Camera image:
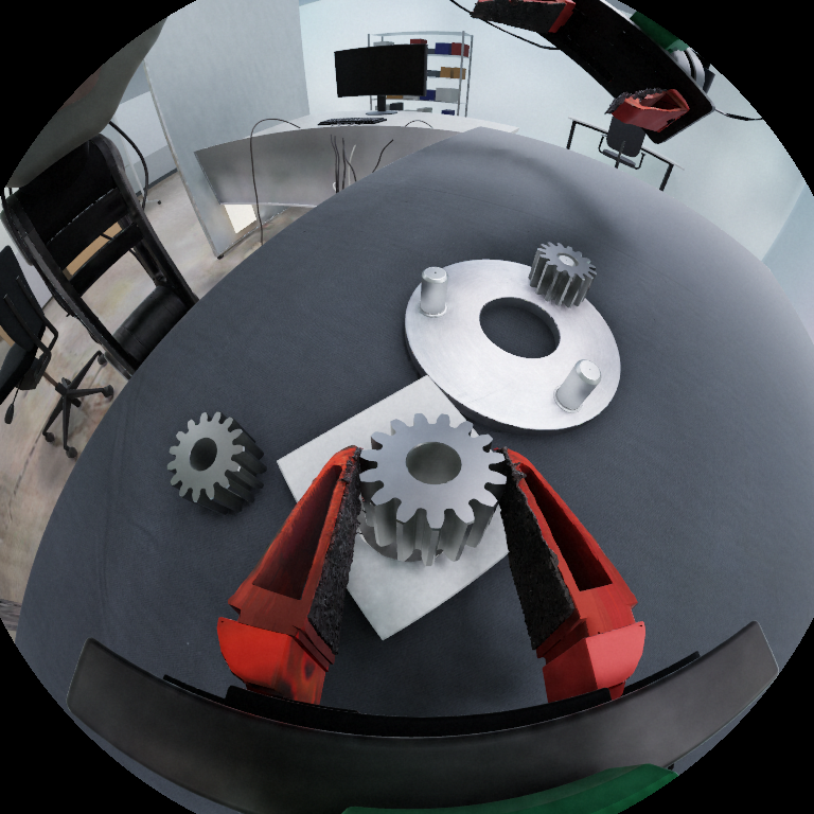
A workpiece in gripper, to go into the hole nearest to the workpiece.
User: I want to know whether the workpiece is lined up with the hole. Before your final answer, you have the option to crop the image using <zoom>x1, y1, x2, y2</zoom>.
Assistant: <zoom>240, 380, 550, 690</zoom>
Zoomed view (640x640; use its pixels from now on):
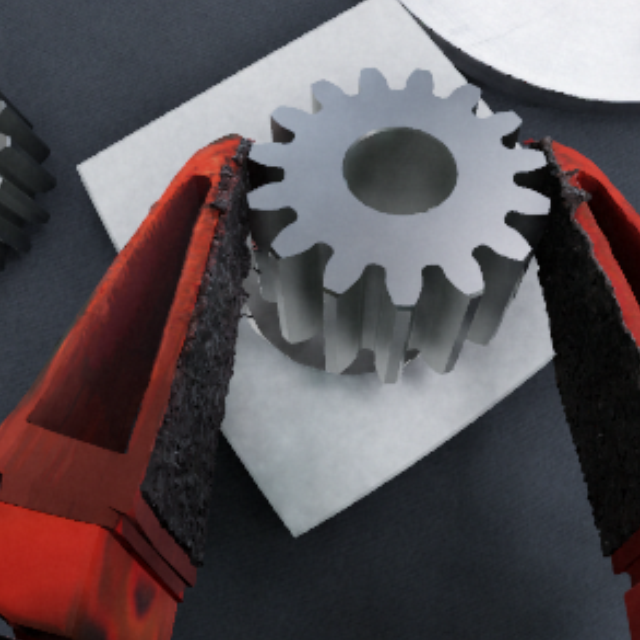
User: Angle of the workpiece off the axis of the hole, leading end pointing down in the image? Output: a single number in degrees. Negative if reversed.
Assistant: +20.0
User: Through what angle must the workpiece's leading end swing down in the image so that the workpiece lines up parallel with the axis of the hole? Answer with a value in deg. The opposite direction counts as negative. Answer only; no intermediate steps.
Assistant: -20.0
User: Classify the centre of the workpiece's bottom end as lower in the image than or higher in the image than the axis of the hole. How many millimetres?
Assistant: 4.7 mm lower
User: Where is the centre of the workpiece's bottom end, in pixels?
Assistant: [388, 265]
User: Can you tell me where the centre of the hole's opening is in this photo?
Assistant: [353, 248]
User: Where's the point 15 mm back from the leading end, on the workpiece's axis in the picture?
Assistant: [394, 213]
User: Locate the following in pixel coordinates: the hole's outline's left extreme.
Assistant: [226, 246]
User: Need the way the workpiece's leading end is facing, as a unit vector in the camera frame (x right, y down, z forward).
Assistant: [-0.01, 0.76, 0.65]
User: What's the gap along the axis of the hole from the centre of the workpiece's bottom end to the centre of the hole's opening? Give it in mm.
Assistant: Hard to tell from nearly end-on: about 0 to 13 mm. A look from the side would settle it.
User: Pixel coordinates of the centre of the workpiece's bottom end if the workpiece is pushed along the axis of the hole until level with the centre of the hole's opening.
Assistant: [385, 274]
